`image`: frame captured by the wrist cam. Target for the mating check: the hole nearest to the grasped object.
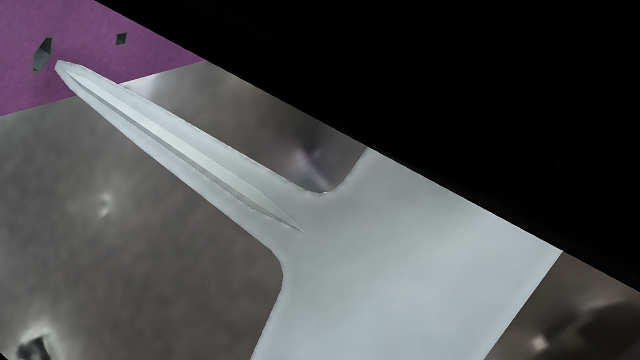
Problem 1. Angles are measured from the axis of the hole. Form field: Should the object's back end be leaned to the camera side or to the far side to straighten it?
The back end should be leaned 4° to the camera side.

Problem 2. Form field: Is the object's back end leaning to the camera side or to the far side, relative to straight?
The back end leans 4° to the far side.

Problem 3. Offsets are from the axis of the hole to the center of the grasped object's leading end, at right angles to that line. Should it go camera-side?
No.

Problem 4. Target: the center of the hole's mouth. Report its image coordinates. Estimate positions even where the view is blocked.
(42, 54)

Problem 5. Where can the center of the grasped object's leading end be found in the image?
(57, 64)

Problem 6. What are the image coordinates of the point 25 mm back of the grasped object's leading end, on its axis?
(151, 127)

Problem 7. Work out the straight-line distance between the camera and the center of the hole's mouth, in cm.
13.6 cm

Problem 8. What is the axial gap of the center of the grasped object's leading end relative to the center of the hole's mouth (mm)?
5.4

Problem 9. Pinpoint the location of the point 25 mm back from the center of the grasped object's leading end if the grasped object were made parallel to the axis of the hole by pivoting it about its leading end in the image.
(146, 126)
